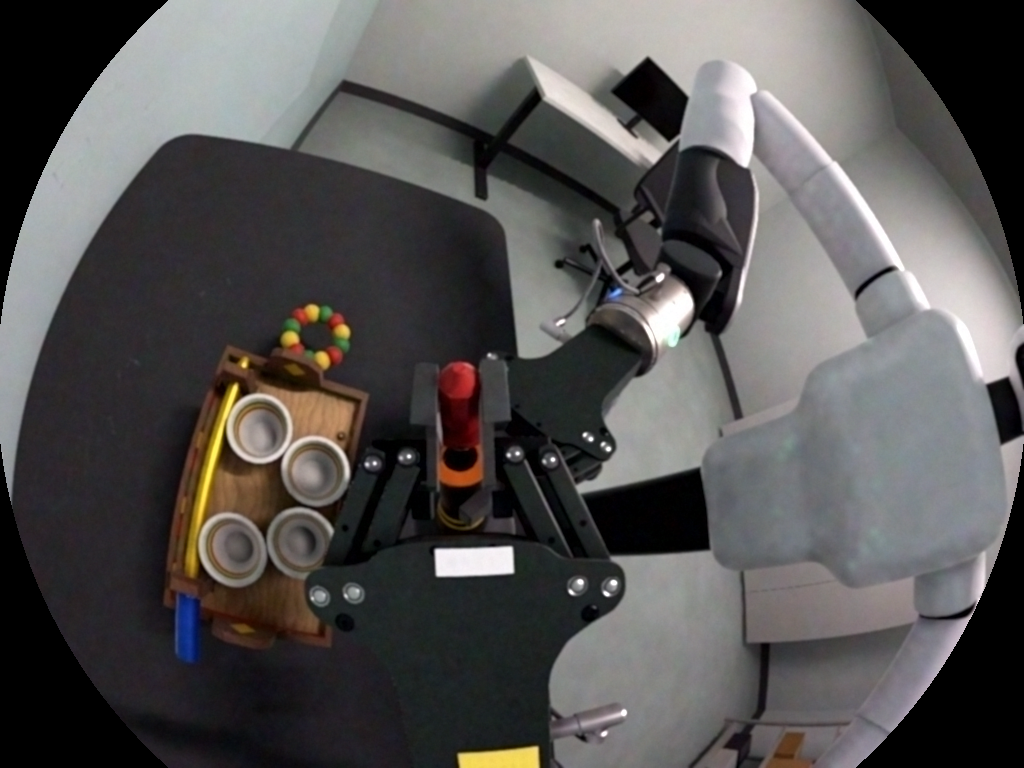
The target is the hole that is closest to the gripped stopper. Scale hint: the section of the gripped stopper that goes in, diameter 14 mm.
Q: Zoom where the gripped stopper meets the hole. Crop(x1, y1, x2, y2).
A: crop(370, 340, 540, 510)
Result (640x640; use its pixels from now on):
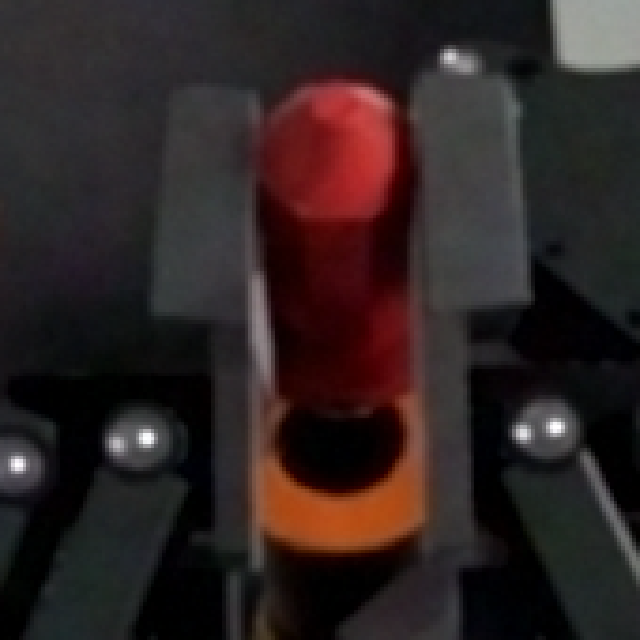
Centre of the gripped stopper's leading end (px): (340, 366)
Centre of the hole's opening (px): (335, 435)
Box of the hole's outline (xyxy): [268, 378, 403, 494]
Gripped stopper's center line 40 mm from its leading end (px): (336, 145)
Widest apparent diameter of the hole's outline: 135 px
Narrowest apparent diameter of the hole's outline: 116 px
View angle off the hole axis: 30°
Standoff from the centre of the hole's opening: 0.008 m
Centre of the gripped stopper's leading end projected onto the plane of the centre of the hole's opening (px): (342, 406)
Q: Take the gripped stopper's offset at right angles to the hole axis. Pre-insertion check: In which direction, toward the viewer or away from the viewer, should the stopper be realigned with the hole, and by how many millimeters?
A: Toward the viewer, 4 mm
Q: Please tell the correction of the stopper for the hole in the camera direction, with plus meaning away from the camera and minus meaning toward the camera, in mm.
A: -4 mm
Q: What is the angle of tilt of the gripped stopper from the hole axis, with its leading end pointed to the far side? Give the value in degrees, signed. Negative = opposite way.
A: 7
